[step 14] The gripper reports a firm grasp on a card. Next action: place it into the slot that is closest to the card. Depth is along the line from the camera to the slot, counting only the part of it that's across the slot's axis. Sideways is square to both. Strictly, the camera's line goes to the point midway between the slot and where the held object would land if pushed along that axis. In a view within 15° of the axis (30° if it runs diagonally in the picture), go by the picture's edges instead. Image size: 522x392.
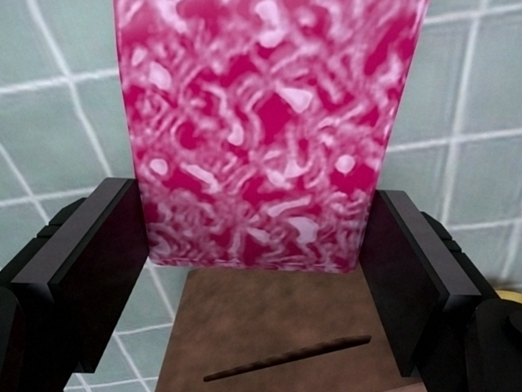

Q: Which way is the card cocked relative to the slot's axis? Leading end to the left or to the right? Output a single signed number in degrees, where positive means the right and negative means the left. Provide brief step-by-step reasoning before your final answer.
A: Leading end at (254, 269)
50 mm back along its center line: (270, 79)
If it were straight, that would be at (155, 98)
The difference has a component of 103.4 px to the right
At about 4.87 px/mm, that's 103.4 / 4.87 = 21.2 mm
Its back end leans asin(21.2 / 50) = 25° that way, so its leading end points to the left
Answer: -25

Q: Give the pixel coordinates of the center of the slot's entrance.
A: (282, 357)

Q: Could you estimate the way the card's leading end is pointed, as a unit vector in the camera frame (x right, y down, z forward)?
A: [-0.10, 0.84, 0.53]

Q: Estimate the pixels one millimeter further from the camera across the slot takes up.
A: 2.4

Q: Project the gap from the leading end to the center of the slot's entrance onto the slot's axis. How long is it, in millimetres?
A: 40.1 mm

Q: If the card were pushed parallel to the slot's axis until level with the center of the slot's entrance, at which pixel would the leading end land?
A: (302, 352)

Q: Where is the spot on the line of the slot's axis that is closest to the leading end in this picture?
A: (231, 277)
